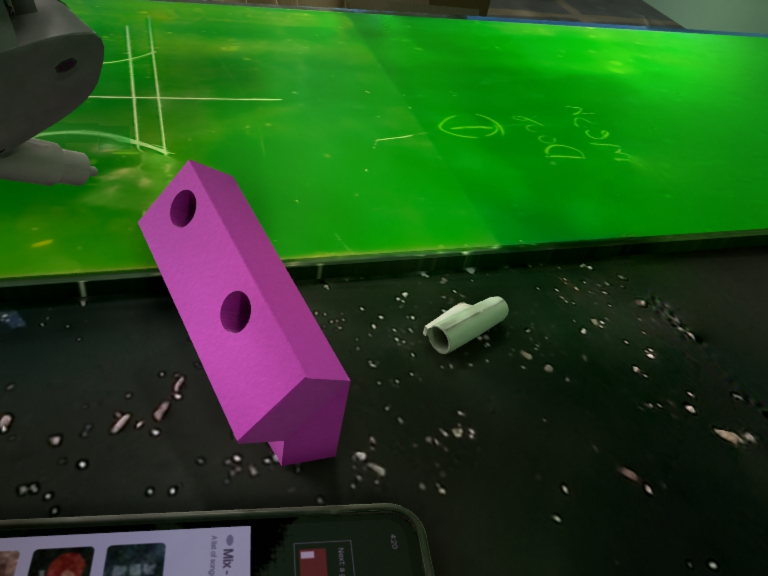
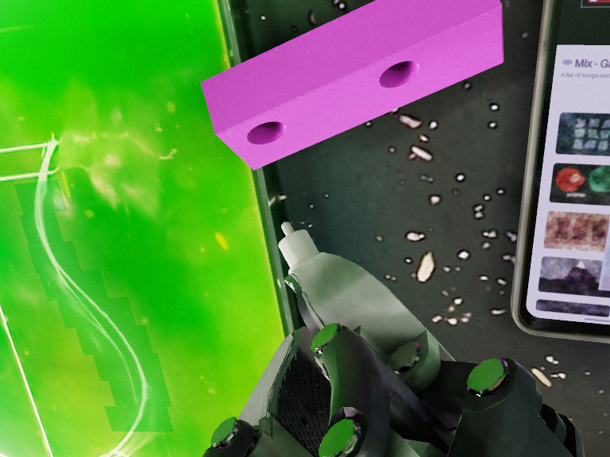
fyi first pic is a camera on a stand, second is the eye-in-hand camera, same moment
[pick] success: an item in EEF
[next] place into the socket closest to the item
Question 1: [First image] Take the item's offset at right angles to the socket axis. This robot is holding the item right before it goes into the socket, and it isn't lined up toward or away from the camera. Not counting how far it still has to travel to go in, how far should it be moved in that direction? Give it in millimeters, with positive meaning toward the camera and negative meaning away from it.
+1.9 mm

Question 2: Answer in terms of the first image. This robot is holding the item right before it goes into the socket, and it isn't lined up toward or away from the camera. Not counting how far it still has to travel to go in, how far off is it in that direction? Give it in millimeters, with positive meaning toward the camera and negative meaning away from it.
-1.9 mm

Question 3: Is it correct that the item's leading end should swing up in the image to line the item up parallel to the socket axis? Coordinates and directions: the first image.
No

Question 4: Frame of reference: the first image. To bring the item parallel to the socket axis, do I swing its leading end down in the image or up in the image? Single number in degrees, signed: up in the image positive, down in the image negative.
-7

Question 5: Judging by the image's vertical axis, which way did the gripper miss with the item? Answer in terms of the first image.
Up

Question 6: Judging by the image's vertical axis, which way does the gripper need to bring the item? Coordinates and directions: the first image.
Down

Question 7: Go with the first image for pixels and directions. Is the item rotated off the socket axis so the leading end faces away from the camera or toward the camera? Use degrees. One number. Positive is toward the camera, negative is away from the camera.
-7

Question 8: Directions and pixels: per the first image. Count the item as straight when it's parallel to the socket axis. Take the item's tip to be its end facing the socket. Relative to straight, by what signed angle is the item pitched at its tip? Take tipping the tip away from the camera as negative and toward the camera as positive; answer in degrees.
-7°

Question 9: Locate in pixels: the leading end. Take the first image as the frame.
[97, 172]

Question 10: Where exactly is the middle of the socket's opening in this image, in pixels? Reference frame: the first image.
[183, 208]

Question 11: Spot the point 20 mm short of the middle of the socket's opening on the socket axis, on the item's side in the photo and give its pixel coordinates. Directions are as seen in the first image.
[132, 192]

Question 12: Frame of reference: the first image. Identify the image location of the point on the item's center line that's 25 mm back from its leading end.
[17, 158]

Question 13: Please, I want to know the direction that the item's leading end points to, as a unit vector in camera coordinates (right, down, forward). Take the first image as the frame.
[0.47, -0.01, 0.88]

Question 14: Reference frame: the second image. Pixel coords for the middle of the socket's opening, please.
[266, 133]

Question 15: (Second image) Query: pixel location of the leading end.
[283, 222]

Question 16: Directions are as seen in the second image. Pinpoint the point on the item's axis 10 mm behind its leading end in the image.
[298, 249]

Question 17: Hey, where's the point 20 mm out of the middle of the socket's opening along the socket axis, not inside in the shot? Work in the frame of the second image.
[283, 186]

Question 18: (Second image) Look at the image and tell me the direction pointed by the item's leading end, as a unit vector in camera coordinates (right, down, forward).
[-0.45, -0.82, 0.35]

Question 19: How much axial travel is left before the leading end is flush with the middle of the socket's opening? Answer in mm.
32.0 mm

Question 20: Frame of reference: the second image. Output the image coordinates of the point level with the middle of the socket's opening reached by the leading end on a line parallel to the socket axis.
[256, 135]

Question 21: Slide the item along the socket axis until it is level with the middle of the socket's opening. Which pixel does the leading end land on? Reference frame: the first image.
[182, 199]

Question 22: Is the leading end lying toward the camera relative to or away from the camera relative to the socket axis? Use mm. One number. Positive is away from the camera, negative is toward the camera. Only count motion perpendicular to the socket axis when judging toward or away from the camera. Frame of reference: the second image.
-0.6
